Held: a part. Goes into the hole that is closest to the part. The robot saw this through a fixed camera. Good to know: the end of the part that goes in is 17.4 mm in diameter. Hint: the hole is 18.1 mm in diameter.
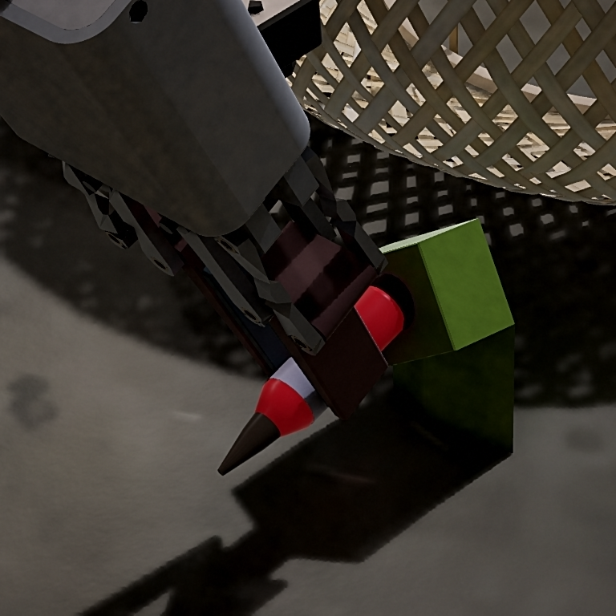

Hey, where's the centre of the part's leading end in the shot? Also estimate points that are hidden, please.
(384, 305)
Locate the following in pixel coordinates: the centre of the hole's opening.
(390, 303)
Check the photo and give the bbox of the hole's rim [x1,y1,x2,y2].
[367, 273, 414, 333]
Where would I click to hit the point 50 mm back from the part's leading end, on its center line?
(272, 420)
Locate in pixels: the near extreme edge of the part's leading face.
(398, 303)
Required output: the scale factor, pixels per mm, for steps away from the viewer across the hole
2.4
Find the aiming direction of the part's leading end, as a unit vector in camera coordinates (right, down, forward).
[0.65, -0.65, 0.39]
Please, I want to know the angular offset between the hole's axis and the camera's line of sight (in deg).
46°
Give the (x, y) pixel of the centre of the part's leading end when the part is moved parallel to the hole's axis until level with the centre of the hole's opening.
(392, 302)
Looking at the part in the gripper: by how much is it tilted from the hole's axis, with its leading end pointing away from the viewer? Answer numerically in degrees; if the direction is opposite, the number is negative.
-18
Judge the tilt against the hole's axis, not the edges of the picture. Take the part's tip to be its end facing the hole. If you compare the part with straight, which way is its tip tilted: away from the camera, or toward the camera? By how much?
Toward the camera, 18 degrees
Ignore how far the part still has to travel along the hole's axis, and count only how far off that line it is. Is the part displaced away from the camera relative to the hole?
No
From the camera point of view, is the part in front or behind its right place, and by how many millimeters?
In front, 0.6 mm
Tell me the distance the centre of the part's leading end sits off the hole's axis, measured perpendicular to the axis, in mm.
0.7 mm
